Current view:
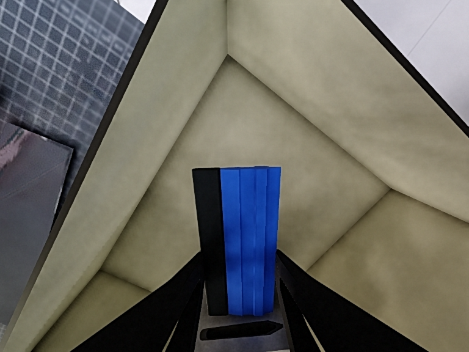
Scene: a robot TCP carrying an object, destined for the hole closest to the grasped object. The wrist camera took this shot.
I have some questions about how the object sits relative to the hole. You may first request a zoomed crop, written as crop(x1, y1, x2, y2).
crop(140, 82, 410, 352)
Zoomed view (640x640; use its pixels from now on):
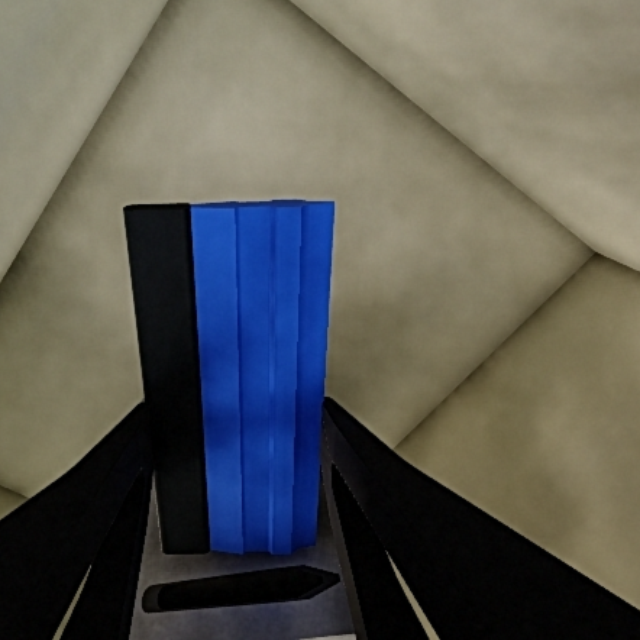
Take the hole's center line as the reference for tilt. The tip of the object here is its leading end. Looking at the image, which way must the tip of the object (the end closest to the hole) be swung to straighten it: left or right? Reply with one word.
right
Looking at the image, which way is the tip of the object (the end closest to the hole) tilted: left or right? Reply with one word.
left
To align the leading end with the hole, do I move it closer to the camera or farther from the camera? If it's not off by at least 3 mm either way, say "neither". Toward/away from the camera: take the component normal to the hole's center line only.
Closer
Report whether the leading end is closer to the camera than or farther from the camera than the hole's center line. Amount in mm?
8.1 mm farther
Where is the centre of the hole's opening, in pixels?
[239, 588]
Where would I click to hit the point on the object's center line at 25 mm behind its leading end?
[236, 476]
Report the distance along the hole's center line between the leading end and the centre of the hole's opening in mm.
4.0 mm
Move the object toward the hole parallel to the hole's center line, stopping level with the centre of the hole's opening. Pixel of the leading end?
[240, 554]
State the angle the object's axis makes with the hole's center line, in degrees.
8.0
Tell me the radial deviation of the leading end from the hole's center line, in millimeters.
8.4
